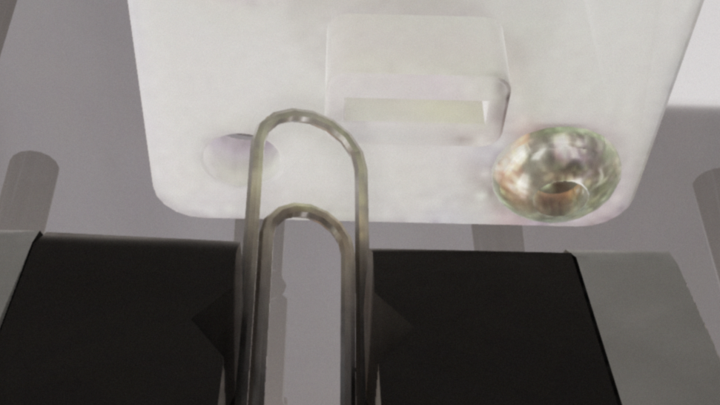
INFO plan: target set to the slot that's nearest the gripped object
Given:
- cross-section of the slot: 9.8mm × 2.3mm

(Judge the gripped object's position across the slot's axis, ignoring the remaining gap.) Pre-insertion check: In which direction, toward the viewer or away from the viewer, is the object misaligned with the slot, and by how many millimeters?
Toward the viewer, 4.0 mm

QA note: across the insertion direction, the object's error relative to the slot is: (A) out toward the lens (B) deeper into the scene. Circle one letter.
A

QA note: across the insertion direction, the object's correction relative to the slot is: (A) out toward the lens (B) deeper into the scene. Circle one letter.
B

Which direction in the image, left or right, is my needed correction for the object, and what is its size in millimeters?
Right, 6.9 mm

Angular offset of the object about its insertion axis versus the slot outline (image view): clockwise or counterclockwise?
clockwise

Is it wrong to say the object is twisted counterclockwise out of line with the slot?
Yes

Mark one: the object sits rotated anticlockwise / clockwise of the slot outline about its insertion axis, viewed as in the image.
clockwise
